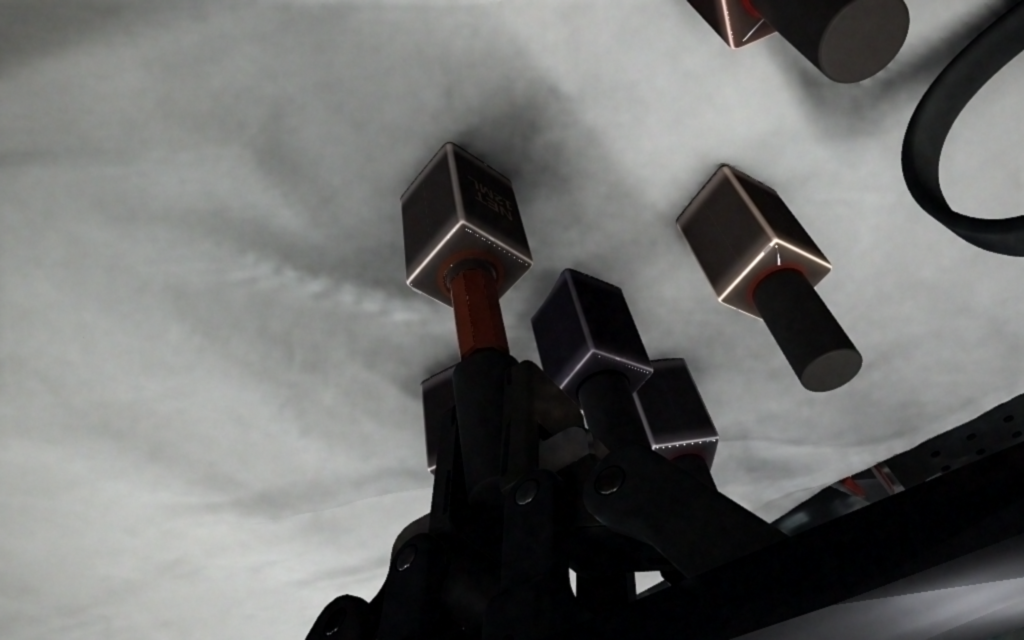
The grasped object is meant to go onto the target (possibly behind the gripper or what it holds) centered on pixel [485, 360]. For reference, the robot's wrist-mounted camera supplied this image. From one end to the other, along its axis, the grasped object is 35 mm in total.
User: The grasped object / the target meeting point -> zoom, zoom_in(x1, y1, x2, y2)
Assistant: zoom_in(410, 290, 590, 470)
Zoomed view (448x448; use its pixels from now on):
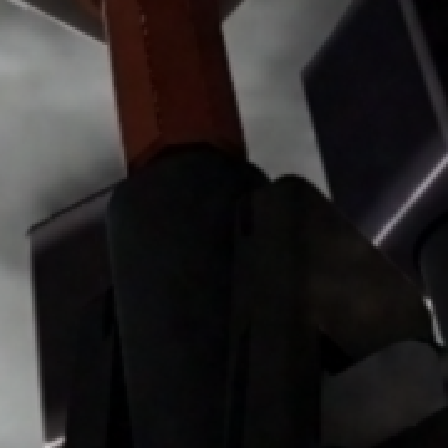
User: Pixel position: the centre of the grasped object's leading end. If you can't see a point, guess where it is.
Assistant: (190, 206)
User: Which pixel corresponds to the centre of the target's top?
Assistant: (187, 176)
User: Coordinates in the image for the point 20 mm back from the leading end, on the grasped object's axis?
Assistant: (219, 373)
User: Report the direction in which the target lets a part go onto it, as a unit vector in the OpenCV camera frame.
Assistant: [-0.15, -0.67, 0.73]
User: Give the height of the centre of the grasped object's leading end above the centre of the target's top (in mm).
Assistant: 1.4 mm
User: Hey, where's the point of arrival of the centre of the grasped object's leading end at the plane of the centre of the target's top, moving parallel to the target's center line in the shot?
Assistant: (189, 196)
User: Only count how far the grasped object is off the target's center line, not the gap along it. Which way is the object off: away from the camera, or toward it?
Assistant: away
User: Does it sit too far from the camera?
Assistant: Yes.
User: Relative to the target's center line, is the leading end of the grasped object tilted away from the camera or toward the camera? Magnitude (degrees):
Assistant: toward, 3 deg
